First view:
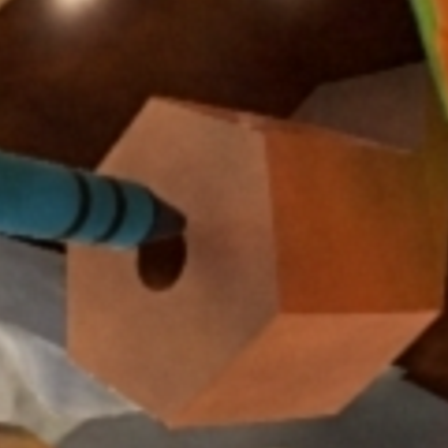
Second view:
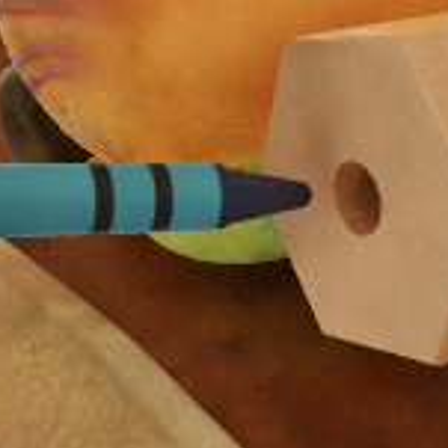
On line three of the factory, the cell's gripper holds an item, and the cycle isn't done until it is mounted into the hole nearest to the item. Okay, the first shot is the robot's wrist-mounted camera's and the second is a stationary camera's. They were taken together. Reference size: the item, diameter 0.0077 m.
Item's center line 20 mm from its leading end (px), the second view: (144, 197)
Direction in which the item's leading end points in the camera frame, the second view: [0.88, -0.03, 0.47]
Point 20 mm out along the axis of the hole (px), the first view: (34, 244)
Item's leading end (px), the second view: (309, 194)
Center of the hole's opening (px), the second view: (357, 198)
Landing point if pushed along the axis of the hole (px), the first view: (192, 224)
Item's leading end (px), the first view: (179, 223)
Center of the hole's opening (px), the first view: (161, 256)
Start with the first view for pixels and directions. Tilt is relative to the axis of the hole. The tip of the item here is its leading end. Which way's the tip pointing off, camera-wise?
Away from the camera.
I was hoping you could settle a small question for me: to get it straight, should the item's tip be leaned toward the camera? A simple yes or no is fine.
Yes
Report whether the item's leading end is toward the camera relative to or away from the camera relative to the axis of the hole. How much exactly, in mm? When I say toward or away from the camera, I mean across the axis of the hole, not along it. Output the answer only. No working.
4.6 mm toward
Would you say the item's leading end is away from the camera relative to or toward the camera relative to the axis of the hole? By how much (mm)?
4.6 mm toward
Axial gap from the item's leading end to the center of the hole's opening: 2.2 mm
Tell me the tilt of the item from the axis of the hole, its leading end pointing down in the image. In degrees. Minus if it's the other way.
1
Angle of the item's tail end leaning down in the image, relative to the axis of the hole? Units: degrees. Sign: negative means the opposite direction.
-1
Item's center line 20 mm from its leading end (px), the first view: (85, 207)
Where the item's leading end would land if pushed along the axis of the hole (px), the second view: (324, 190)
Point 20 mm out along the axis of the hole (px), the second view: (209, 238)
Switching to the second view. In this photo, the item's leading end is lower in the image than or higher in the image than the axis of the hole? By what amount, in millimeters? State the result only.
1.9 mm higher
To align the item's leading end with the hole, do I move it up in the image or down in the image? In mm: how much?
1.9 mm down
